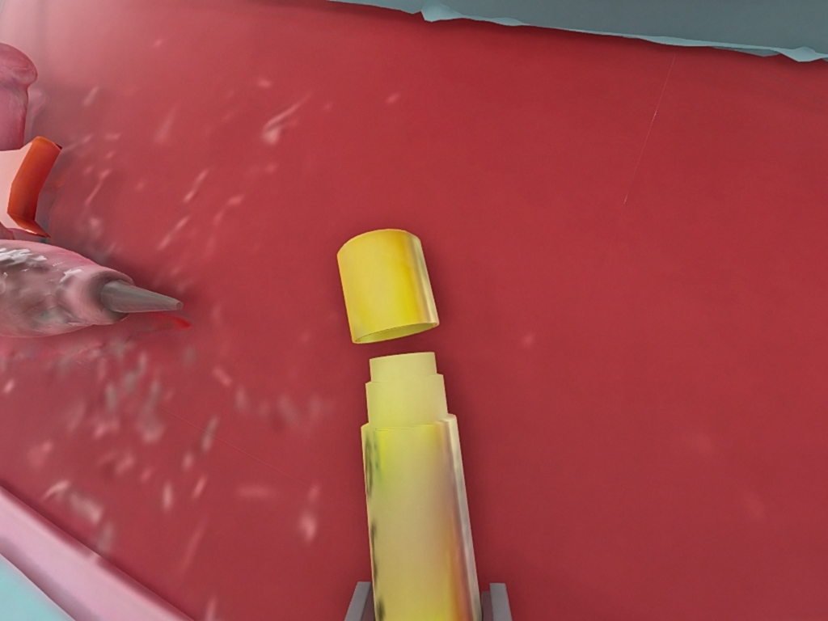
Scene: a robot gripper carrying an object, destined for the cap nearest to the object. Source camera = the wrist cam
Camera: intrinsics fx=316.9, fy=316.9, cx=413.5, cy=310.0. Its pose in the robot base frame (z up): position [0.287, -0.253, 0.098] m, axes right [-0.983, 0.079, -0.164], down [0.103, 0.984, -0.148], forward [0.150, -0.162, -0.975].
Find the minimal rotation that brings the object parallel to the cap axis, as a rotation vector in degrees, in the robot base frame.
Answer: [-1, 0, 6]
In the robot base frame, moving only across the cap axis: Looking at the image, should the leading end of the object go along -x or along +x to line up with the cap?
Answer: +x
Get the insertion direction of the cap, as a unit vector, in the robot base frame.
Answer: [0.14, -0.99, 0.00]
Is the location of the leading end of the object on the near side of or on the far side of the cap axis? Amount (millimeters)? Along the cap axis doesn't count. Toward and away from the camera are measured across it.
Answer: Can't tell exactly from this view: somewhere between 6.0 mm to the near side and 4.0 mm to the far side. I'd look again from closer, or from another side.
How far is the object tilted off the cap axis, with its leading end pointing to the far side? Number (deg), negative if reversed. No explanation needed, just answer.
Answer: 0
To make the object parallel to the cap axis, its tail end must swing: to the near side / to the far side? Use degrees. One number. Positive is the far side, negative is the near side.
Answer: 0
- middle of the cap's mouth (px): (396, 333)
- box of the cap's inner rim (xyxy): [357, 323, 433, 342]
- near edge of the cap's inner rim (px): (395, 327)
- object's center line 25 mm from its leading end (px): (412, 456)
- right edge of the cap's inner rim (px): (434, 325)
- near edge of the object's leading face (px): (401, 354)
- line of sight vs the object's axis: 87°
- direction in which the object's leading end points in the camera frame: [-0.11, -0.98, 0.19]
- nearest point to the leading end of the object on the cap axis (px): (401, 356)
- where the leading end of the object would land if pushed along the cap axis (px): (397, 332)
